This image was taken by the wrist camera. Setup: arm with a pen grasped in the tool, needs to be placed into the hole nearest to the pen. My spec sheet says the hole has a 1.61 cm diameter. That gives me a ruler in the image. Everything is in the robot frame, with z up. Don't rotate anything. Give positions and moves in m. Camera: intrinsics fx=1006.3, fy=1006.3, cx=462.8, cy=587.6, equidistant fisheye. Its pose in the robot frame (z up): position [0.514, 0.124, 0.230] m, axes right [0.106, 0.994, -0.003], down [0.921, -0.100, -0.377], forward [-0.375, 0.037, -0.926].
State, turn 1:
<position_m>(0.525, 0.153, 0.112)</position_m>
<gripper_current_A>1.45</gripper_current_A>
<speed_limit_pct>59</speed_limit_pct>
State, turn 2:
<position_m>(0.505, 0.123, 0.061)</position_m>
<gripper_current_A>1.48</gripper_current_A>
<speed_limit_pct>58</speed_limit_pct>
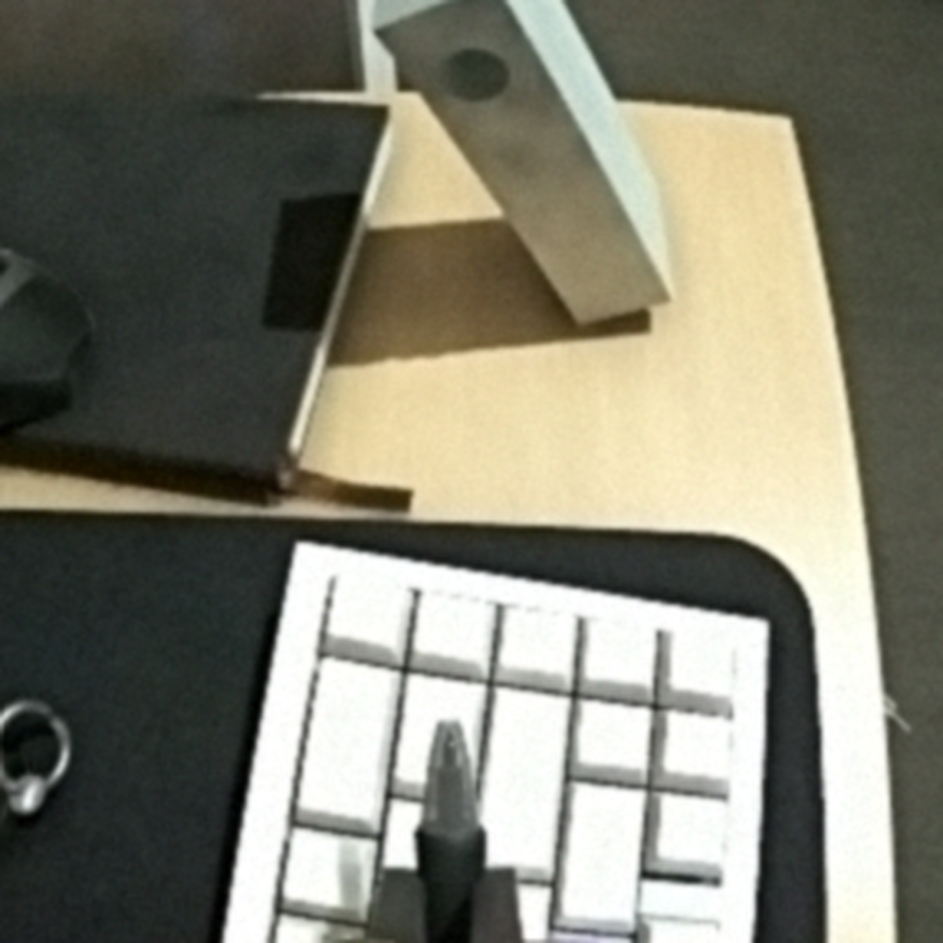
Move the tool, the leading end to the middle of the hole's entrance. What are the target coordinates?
(0.358, 0.143, 0.061)
